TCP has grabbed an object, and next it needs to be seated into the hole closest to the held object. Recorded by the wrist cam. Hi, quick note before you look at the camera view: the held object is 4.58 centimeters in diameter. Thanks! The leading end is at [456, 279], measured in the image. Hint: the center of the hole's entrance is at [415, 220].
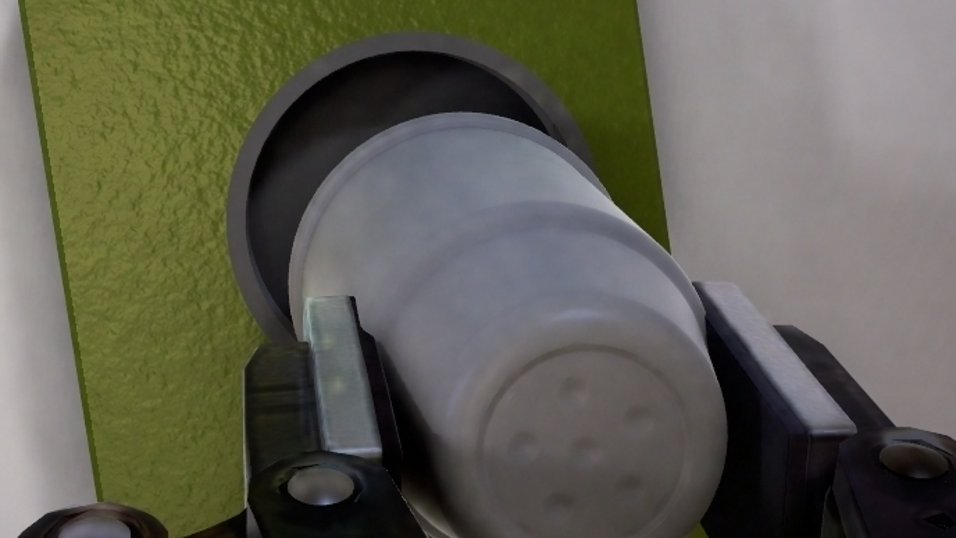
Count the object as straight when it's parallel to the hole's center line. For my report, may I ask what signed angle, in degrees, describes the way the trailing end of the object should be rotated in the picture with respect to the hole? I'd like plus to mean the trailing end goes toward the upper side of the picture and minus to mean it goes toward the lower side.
+5°

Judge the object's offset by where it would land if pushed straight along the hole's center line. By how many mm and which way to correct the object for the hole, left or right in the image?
5.1 mm left

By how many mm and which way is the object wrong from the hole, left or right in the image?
5.1 mm right

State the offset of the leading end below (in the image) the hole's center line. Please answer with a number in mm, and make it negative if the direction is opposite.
+7.3

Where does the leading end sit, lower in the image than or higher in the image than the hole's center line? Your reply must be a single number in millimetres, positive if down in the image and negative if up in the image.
+7.3

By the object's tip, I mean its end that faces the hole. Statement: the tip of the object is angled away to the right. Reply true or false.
false

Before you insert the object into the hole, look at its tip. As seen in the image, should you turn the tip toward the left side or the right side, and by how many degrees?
The right side, 3 degrees

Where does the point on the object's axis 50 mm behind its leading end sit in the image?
[535, 384]

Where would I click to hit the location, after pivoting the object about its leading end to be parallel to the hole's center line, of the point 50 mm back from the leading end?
[510, 347]

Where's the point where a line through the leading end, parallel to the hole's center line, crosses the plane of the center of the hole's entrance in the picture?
[451, 271]
